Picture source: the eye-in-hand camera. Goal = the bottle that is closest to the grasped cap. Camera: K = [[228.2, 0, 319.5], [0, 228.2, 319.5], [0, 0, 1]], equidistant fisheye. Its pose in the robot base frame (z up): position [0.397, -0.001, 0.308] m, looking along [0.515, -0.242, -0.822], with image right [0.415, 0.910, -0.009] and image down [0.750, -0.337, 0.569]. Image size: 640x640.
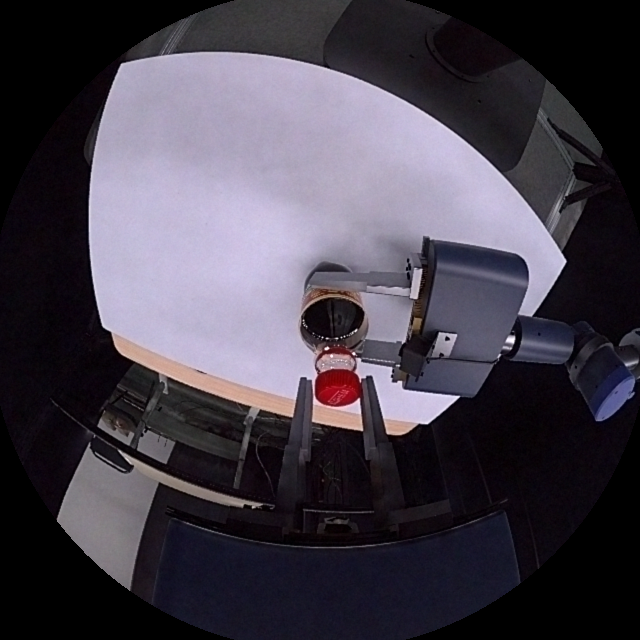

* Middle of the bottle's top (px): [336, 379]
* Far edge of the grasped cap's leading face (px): [338, 392]
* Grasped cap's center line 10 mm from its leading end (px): [337, 394]
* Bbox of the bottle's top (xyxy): [318, 366, 354, 390]
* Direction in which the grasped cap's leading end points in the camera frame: [0.02, -0.65, 0.76]
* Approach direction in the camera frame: [0.01, -0.57, 0.82]
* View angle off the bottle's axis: 50°
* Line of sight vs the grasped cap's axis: 56°
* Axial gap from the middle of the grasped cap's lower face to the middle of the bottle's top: 3.5 mm
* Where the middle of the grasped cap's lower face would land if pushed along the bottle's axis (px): [337, 377]
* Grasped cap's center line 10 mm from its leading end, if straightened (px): [338, 393]
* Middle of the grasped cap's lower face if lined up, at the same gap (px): [336, 383]
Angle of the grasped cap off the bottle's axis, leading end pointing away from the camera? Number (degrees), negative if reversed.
-6
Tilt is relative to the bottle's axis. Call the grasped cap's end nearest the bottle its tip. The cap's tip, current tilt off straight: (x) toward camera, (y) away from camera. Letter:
x
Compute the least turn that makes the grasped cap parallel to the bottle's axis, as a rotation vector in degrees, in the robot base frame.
[-3, -5, 0]
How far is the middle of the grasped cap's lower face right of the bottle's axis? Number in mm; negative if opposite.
0.3
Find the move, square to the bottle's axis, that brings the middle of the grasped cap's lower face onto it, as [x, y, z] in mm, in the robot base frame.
[1.7, -1.0, 0.0]
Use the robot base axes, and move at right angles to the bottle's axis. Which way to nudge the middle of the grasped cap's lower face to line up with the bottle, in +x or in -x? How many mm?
+x, 1.7 mm
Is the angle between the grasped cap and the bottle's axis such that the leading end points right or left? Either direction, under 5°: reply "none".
none
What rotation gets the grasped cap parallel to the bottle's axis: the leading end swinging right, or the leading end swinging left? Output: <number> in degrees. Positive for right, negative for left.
-1
